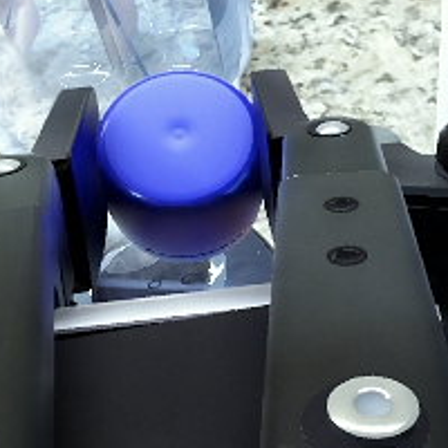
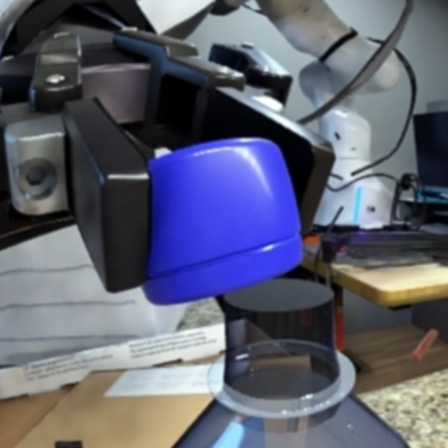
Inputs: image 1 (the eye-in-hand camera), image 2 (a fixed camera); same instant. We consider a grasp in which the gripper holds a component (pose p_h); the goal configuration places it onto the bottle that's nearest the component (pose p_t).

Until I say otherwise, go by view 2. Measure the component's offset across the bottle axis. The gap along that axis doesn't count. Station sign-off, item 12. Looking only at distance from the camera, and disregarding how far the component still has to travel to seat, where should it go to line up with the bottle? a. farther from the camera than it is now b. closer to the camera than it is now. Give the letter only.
a

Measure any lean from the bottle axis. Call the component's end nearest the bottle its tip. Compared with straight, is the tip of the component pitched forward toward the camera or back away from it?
The tip is pitched forward toward the camera.

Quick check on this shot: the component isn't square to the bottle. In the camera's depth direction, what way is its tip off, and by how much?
Toward the camera, 5°

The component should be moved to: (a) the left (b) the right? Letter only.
b

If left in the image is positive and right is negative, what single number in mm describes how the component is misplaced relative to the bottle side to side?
+10.3 mm

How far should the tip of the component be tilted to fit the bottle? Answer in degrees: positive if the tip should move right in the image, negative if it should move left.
-12°
